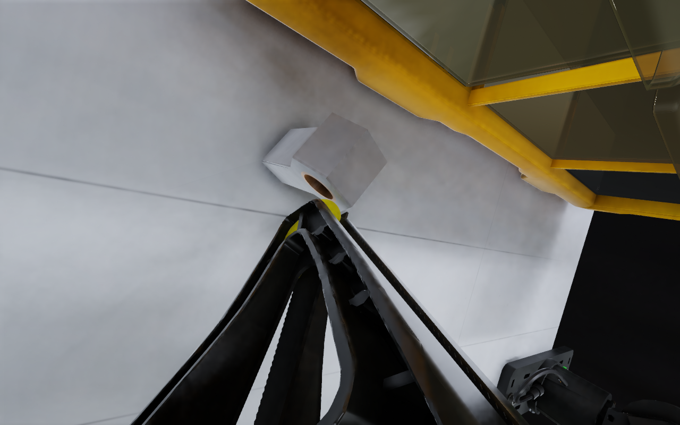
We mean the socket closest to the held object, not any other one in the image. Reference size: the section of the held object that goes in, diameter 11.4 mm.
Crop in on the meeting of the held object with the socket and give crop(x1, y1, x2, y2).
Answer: crop(300, 120, 420, 240)
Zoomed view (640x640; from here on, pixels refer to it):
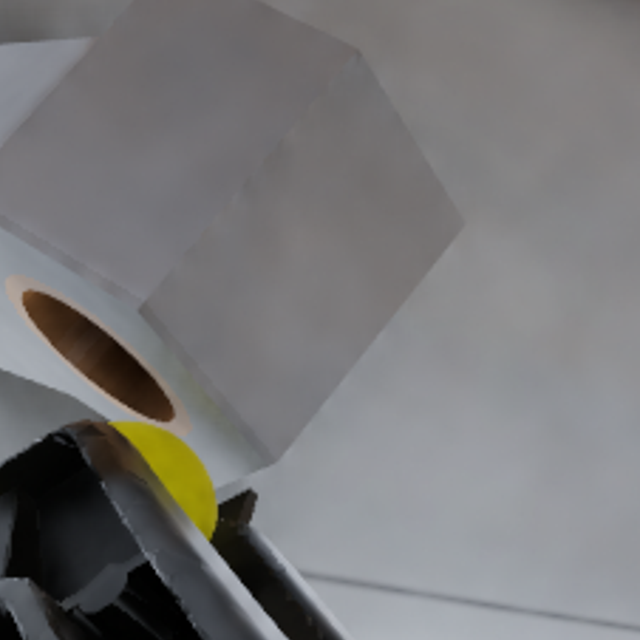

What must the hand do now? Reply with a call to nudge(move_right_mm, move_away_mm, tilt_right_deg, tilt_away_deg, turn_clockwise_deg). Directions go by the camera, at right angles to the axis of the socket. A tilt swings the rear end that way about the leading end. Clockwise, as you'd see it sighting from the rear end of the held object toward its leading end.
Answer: nudge(-7.1, 6.1, -1, -2, 0)

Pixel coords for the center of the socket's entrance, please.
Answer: (97, 357)

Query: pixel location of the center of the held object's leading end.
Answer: (181, 442)

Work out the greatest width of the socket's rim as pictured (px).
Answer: 196

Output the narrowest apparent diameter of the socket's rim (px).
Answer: 47

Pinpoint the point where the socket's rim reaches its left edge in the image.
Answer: (21, 294)

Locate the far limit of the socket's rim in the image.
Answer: (86, 377)

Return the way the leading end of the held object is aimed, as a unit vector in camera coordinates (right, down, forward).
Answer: [0.60, -0.77, 0.19]

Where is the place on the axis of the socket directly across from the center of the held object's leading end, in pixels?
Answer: (75, 383)
